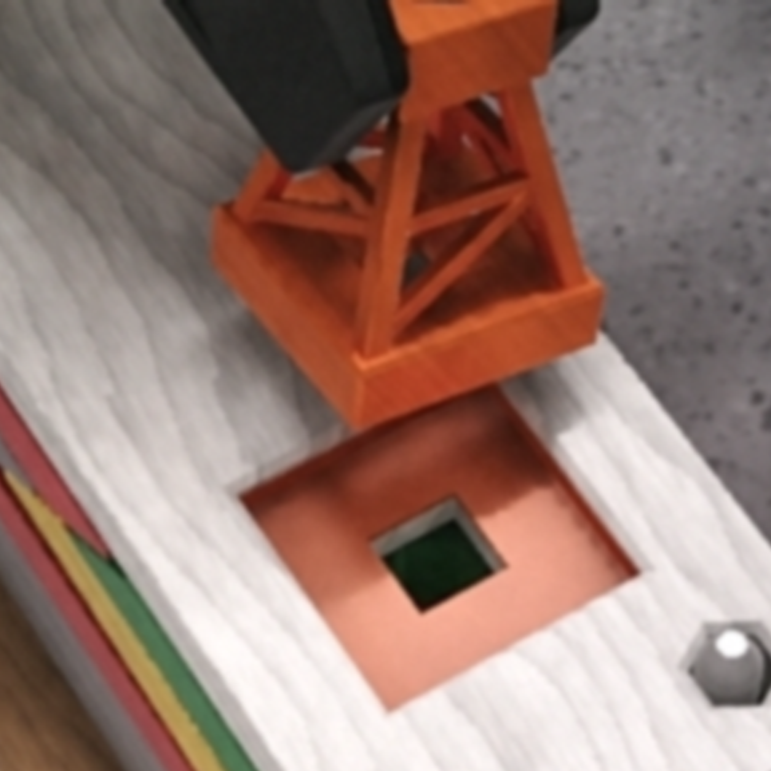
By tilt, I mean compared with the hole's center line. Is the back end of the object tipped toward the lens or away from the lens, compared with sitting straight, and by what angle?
Away from the lens, 15°
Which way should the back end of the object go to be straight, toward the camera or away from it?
Toward the camera, by 15°.
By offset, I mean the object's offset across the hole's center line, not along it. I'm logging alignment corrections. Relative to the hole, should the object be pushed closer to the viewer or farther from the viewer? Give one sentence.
It should be pushed closer to the viewer.
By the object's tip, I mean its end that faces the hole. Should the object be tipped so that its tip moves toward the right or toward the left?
Its tip should move toward the right.
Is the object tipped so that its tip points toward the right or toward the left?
Its tip points toward the left.
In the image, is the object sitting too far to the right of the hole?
No
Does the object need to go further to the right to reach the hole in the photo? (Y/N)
Y
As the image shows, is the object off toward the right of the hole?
No
